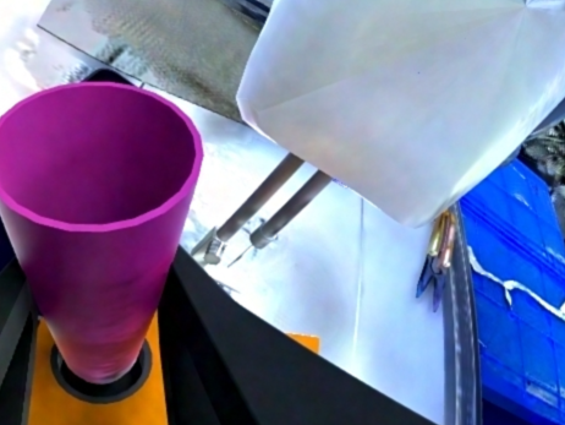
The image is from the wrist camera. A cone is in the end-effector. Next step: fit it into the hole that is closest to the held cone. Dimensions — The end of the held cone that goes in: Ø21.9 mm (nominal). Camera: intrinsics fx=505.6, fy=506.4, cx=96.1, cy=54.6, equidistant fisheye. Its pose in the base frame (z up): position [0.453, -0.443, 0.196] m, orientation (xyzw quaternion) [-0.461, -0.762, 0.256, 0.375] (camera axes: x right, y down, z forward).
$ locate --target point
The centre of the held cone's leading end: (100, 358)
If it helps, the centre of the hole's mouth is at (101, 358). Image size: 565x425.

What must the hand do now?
It's lined up and straight, so guide it straight in.

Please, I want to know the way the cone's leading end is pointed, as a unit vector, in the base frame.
[0.00, 0.37, -0.93]

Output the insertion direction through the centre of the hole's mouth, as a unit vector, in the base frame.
[0.00, 0.35, -0.94]

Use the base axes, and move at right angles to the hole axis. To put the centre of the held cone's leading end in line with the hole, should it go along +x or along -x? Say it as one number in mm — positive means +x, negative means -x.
-0.5
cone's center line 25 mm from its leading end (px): (99, 319)
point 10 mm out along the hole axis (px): (101, 344)
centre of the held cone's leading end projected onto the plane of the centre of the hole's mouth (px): (100, 359)
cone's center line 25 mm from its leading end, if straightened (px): (101, 319)
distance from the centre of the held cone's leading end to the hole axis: 0.5 mm
